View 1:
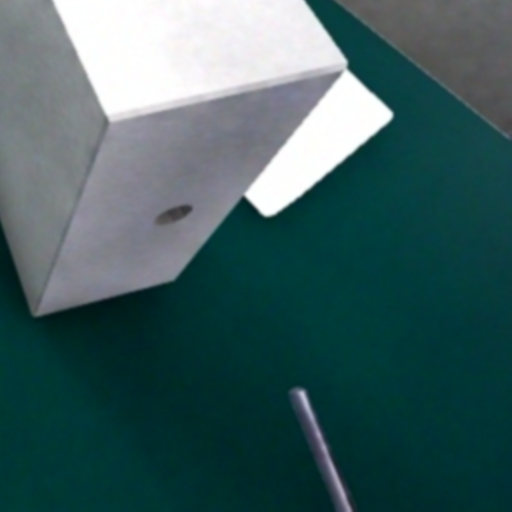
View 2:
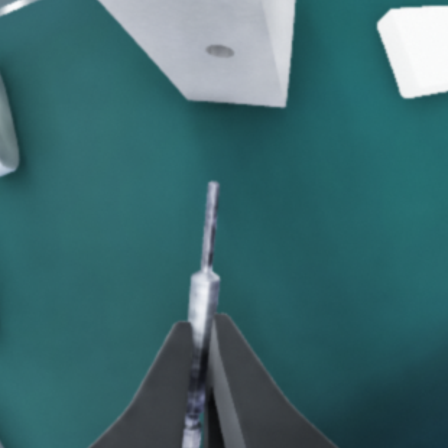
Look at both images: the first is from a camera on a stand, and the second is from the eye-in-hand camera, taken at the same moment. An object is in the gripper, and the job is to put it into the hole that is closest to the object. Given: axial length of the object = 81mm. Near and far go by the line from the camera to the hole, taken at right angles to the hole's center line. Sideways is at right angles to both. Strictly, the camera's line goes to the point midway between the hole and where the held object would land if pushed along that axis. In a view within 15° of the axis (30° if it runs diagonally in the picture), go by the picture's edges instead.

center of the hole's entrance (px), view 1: (173, 215)
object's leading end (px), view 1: (295, 388)
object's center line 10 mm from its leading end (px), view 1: (328, 467)
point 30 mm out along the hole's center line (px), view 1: (266, 410)
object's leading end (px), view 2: (214, 181)
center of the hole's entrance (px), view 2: (220, 51)
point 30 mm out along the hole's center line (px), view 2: (199, 188)
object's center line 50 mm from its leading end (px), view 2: (192, 404)
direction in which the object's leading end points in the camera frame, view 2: [0.08, -0.99, -0.09]
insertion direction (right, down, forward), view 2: [0.16, -0.98, 0.09]
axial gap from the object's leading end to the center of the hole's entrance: 28.6 mm
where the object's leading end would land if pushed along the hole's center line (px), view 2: (233, 46)
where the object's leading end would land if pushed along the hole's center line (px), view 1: (200, 201)
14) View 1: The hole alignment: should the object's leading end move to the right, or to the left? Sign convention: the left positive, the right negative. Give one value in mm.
4.6
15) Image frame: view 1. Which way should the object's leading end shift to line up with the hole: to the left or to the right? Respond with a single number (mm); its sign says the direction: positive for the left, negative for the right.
4.6
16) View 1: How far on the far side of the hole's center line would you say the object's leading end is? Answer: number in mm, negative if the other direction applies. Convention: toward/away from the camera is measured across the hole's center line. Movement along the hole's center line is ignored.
-0.9
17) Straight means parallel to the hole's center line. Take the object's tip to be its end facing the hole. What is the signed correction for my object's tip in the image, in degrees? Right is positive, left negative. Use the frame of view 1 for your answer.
-4°
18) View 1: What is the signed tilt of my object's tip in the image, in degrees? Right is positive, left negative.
4°
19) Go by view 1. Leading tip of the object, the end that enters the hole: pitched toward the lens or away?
Toward the lens
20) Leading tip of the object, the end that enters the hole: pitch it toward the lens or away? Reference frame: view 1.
Away
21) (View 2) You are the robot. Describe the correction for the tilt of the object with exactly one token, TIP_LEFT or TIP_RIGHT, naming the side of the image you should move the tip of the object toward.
TIP_RIGHT
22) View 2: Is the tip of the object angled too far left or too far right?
Too far left
